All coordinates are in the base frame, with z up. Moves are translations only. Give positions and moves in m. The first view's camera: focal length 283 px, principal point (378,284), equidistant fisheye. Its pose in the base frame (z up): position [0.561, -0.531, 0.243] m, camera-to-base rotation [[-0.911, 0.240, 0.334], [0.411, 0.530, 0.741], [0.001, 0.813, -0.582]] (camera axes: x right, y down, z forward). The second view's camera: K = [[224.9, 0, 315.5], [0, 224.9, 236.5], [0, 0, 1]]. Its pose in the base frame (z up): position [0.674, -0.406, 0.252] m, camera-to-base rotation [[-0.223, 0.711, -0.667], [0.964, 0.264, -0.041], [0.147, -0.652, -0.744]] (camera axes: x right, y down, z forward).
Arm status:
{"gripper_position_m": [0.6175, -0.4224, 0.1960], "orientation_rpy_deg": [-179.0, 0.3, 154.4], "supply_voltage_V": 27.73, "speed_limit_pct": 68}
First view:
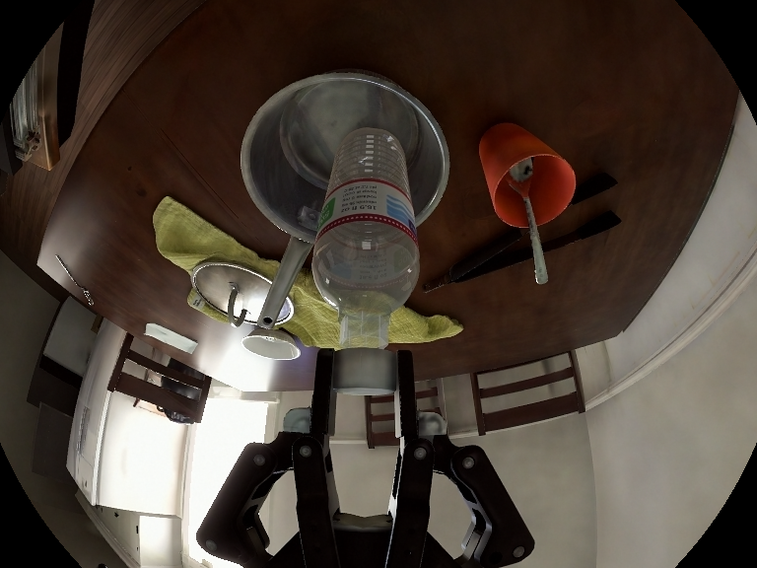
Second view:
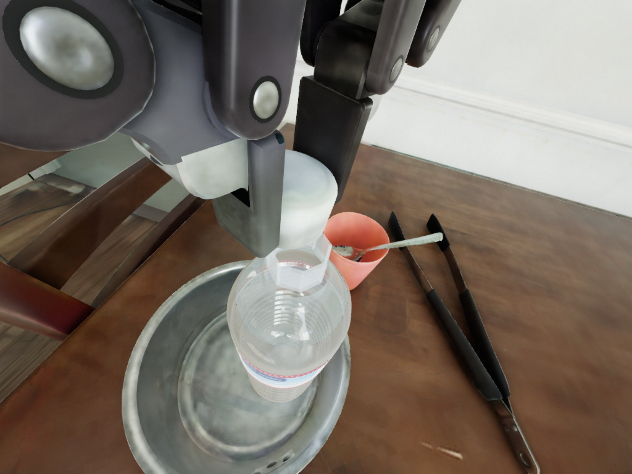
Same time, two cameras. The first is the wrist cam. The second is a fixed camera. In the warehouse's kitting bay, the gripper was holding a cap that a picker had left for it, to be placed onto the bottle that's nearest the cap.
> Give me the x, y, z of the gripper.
[0.6175, -0.4224, 0.1960]

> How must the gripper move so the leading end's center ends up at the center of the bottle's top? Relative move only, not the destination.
[0.0044, 0.0079, -0.0096]
